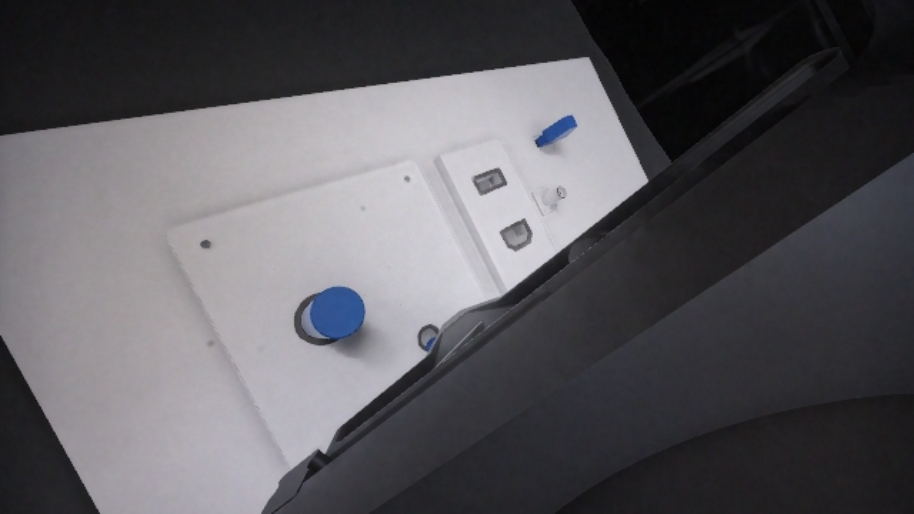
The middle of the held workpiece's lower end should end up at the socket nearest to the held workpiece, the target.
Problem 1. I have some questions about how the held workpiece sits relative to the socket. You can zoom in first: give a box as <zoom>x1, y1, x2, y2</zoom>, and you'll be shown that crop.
<zoom>330, 290, 480, 440</zoom>
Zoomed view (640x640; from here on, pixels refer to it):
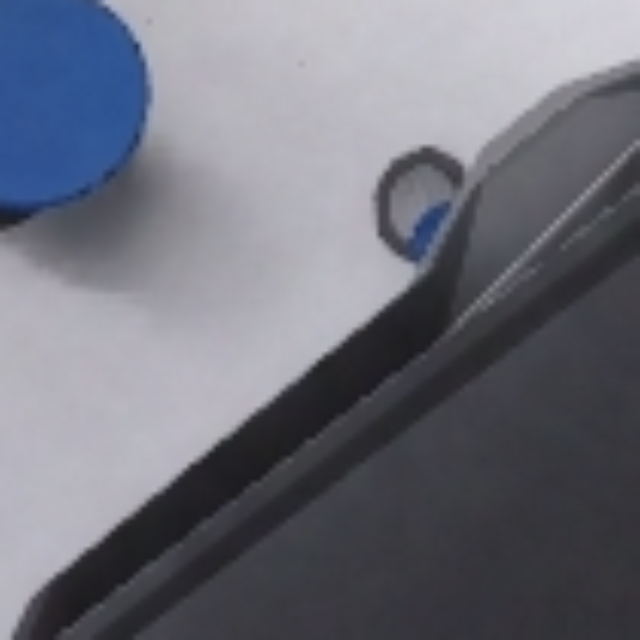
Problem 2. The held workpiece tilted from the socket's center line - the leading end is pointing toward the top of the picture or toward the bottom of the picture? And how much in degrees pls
Unclear from this view: probably between 4° up and 43° down. A closer look or another angle would help.
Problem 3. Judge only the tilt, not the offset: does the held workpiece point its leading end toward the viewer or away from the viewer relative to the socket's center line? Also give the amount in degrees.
Can't tell exactly from this view: probably between 24° toward and 24° away. A closer look or another angle would help.
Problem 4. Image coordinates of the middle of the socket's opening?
[425, 206]
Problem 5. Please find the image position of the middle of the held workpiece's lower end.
[442, 245]
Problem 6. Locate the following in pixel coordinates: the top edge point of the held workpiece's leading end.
[439, 206]
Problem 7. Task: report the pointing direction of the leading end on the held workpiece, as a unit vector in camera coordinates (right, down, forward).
[-0.60, 0.38, 0.70]
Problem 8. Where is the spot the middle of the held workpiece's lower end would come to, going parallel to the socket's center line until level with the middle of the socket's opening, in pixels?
[423, 244]
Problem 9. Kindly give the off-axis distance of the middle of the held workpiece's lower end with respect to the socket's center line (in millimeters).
4.1
